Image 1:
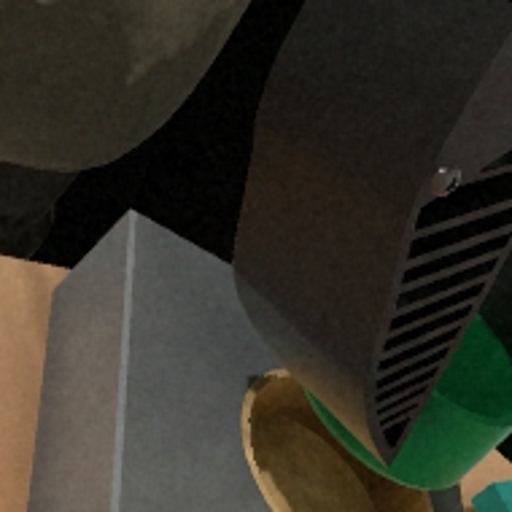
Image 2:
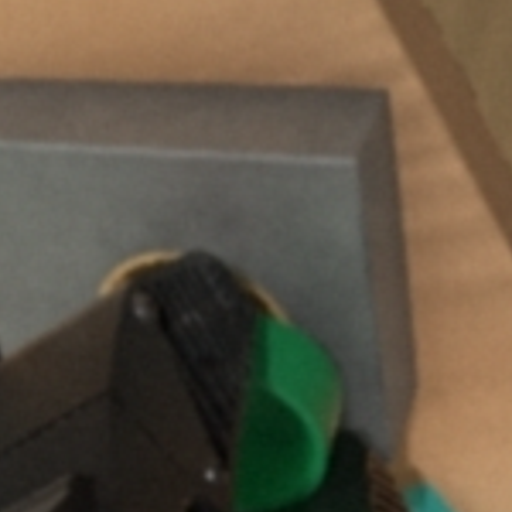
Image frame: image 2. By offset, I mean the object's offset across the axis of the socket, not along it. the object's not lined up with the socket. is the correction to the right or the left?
to the left

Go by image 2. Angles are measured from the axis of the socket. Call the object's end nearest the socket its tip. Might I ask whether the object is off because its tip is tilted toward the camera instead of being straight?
No

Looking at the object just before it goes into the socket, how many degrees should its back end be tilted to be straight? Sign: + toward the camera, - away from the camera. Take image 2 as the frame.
-5°

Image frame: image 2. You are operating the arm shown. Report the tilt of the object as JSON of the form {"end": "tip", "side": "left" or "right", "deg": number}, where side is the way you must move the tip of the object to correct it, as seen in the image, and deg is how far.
{"end": "tip", "side": "right", "deg": 4}

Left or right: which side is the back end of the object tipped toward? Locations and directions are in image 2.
Right
